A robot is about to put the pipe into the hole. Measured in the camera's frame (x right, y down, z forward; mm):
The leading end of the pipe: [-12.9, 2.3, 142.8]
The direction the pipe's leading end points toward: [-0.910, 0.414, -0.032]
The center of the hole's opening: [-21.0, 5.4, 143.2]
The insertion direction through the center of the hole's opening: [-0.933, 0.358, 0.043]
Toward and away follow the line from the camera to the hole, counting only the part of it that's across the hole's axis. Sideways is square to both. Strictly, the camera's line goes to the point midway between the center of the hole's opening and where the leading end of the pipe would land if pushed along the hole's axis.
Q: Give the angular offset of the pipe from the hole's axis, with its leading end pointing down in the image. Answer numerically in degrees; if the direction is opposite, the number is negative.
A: +3

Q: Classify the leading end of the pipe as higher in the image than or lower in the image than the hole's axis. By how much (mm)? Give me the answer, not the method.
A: 0 mm

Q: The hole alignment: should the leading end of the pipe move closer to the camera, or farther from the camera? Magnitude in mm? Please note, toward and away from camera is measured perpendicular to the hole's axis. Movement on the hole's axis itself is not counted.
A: 0 mm

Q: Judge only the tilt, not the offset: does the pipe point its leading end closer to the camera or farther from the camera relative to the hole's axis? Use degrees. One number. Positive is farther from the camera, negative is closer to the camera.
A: -4
